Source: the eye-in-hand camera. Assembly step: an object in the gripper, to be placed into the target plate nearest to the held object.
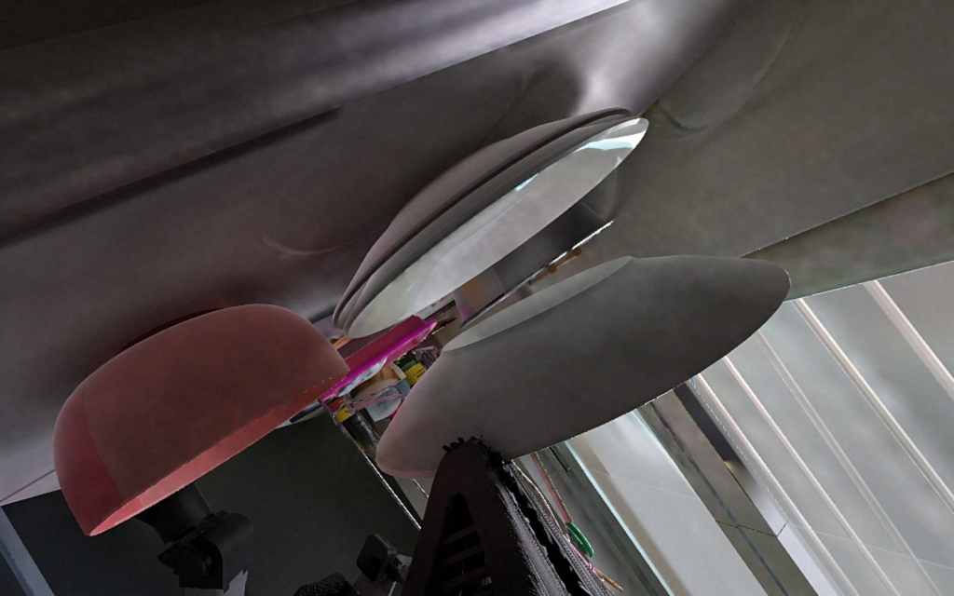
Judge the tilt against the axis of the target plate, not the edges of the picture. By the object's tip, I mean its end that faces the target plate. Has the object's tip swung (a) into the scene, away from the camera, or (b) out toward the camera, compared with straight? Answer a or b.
b

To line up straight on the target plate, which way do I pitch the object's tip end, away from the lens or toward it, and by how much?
Away from the lens, 3°

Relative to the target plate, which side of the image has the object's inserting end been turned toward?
Right

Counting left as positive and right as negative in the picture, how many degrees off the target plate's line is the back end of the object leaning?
8°

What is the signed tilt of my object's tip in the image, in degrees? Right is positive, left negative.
8°

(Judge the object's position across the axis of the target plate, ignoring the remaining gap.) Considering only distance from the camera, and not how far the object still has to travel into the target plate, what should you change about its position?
Move it farther from the camera

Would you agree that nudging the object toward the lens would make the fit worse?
Yes

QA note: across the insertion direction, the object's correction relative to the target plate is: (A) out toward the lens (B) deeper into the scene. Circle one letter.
B
